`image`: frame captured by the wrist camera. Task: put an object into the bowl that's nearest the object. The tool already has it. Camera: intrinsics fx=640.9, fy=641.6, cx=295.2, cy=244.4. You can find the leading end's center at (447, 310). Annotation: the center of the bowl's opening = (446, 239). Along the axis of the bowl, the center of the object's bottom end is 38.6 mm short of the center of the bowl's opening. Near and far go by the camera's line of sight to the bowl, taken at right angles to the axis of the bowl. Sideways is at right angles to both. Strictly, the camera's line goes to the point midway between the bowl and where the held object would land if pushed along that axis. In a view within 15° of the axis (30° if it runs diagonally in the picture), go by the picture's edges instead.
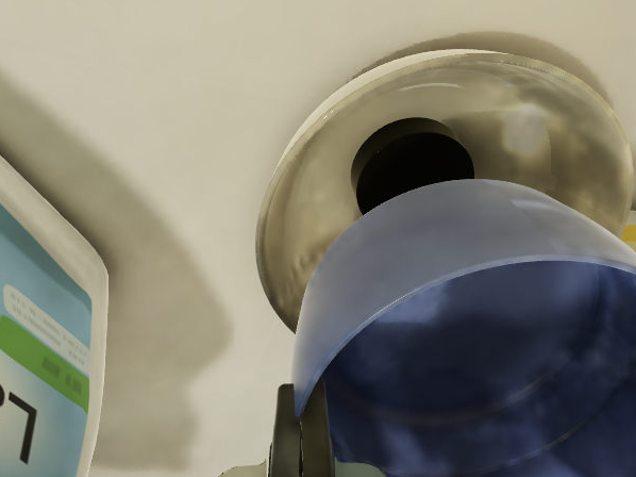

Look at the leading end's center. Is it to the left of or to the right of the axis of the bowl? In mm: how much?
left, 10 mm

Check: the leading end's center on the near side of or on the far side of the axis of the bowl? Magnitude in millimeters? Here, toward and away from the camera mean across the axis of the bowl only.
near side, 6 mm

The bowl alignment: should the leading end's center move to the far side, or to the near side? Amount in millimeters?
far side, 6 mm

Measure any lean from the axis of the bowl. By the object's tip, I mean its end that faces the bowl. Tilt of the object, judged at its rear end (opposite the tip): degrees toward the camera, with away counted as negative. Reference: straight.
6°

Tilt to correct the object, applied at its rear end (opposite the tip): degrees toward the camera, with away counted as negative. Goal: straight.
-6°

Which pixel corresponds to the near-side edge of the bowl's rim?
(376, 87)

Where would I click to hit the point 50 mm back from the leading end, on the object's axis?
(501, 430)

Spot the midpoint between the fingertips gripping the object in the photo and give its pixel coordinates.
(298, 397)

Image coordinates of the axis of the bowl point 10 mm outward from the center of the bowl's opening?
(454, 255)

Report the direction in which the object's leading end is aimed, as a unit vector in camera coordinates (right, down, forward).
[-0.07, -0.51, 0.85]

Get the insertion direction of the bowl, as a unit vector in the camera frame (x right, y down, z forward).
[-0.11, -0.59, 0.80]

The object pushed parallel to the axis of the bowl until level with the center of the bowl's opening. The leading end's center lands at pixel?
(416, 240)
